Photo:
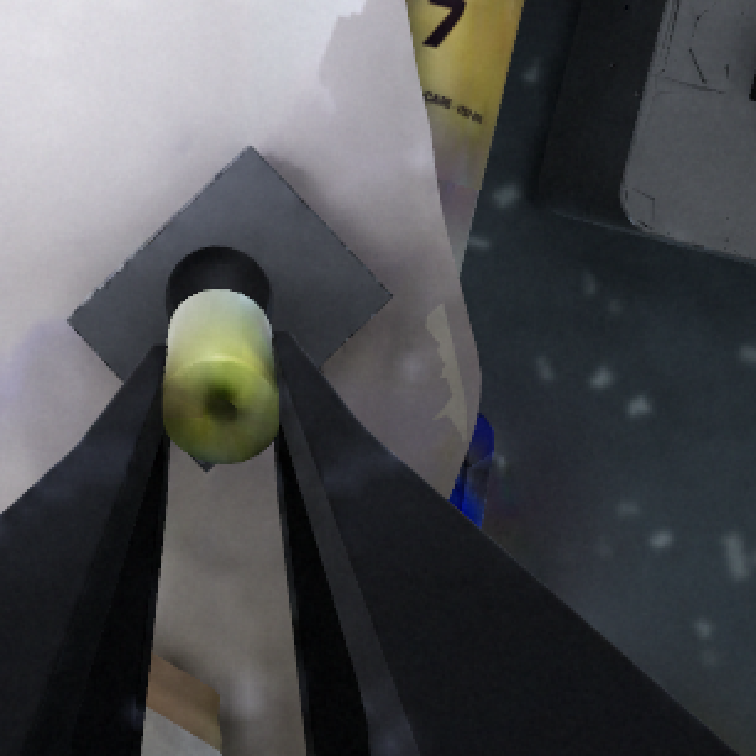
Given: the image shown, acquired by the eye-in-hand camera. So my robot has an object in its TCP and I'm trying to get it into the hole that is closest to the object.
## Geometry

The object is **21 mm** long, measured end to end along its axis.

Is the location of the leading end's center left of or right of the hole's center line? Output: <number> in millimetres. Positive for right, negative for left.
+0.4

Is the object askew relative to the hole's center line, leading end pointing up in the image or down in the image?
Up

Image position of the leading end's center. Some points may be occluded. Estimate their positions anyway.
[220, 336]

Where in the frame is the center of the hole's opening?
[219, 301]

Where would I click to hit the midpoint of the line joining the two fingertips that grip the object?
[220, 364]

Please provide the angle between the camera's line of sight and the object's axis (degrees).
32 degrees

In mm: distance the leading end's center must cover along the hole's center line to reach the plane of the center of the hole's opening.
Hard to tell when looking along the axis: roughly 15 to 30 mm. A side view would settle it.

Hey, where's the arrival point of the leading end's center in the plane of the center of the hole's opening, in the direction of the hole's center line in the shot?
[220, 300]

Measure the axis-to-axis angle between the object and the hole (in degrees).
14 degrees
